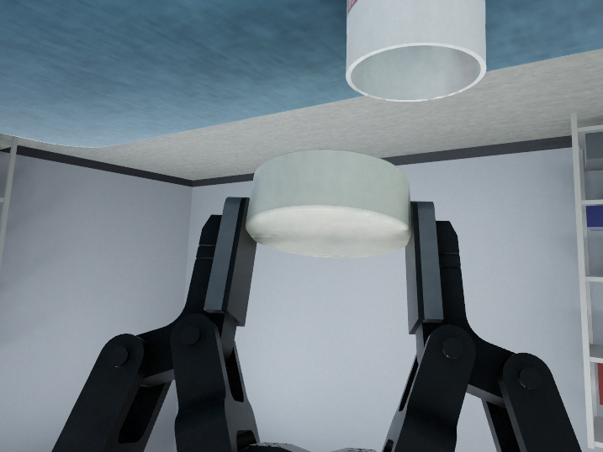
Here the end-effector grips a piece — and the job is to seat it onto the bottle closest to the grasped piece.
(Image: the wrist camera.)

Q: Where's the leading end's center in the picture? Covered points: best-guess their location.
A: (331, 185)
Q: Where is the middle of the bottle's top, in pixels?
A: (413, 76)
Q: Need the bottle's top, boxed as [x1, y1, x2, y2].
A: [345, 42, 486, 101]
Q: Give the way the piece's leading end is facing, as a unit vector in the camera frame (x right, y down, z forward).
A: [0.05, -0.93, 0.37]
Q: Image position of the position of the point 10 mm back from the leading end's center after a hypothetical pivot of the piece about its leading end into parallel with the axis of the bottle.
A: (330, 214)
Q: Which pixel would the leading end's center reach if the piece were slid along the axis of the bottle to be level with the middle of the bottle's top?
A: (334, 75)
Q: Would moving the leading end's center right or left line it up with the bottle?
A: Right
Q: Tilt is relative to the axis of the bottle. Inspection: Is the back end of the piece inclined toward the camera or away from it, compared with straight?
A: The back end is inclined 14° toward the camera.
